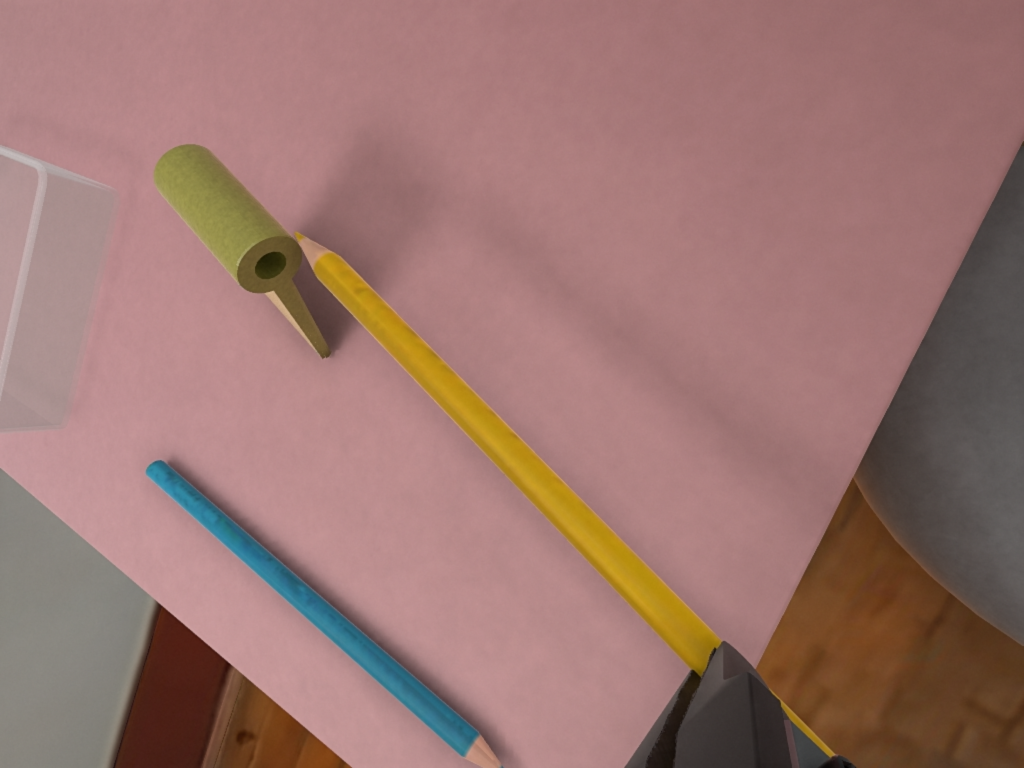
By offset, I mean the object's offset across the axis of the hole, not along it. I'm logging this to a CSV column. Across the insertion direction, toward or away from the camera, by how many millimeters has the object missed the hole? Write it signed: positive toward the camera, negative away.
3.6
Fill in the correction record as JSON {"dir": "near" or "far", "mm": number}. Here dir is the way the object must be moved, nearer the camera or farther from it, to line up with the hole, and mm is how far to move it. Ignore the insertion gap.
{"dir": "far", "mm": 3.6}
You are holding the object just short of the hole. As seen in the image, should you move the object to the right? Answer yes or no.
No
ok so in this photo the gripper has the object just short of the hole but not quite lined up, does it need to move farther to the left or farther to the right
farther to the left
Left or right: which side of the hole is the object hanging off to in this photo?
right
